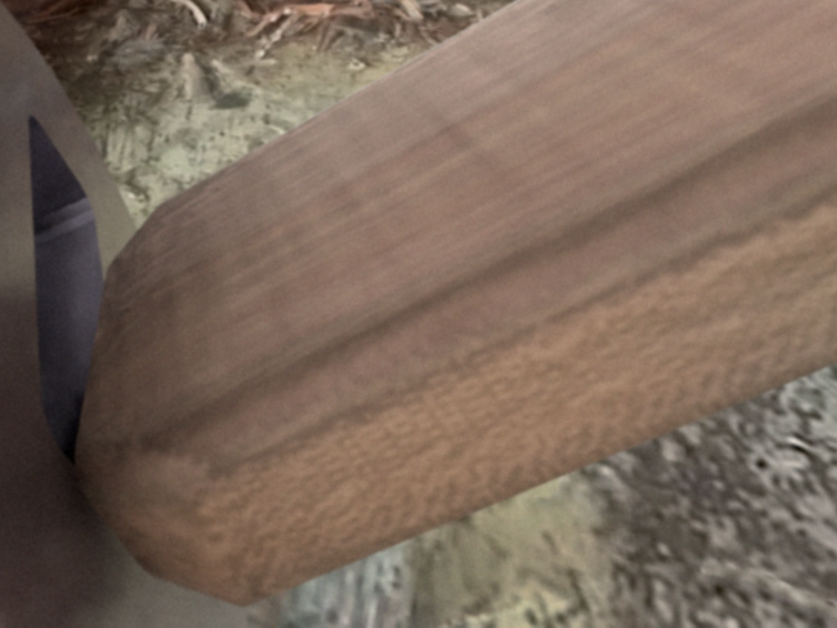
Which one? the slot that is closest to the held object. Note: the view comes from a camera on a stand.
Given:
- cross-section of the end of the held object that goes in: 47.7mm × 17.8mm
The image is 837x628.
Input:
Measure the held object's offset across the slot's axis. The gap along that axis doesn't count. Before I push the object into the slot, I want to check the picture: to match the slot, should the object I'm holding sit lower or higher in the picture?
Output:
higher
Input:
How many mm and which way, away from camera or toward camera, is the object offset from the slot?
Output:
2 mm toward the camera.
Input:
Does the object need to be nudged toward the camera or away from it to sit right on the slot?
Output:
Away from it
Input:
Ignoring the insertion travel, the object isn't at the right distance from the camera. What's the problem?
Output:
It's too close to the camera.
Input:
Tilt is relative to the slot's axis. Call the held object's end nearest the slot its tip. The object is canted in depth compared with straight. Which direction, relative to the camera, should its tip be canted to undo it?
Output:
Toward the camera
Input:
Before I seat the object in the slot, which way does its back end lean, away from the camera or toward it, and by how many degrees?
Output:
Toward the camera, by 7 degrees.
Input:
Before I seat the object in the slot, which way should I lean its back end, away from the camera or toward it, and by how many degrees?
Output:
Away from the camera, by 7 degrees.
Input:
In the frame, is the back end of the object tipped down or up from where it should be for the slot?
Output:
up
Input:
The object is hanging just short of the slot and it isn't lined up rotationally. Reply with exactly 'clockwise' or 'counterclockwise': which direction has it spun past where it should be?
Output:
clockwise
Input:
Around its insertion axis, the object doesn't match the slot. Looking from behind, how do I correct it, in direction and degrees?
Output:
Counter-clockwise by 17°
